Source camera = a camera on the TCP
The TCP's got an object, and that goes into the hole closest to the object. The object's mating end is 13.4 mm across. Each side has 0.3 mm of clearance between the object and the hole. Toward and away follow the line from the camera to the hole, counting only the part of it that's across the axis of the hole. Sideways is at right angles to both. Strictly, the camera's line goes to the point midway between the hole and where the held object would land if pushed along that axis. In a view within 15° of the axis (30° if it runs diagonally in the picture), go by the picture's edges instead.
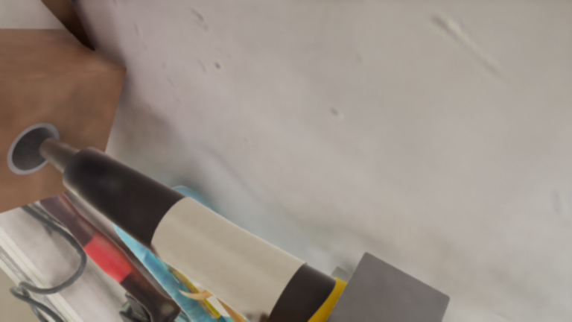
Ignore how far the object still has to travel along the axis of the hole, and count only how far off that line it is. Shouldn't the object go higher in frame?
No
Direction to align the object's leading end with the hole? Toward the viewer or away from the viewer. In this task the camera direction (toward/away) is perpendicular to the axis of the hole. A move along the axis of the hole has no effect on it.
away
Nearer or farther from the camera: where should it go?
farther
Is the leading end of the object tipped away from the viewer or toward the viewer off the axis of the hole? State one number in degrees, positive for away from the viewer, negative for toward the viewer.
-1.1
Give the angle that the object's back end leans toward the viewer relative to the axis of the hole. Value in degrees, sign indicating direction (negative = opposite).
-1.1
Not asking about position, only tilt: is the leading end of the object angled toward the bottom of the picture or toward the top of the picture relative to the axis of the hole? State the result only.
down
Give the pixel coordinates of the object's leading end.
(47, 146)
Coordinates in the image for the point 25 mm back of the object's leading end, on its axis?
(114, 189)
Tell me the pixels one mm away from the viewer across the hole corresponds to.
2.4
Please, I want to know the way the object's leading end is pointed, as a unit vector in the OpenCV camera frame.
[-0.84, -0.46, 0.27]
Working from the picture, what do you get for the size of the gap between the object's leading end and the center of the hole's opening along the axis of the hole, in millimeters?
5
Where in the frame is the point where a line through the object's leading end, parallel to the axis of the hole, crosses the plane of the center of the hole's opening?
(36, 138)
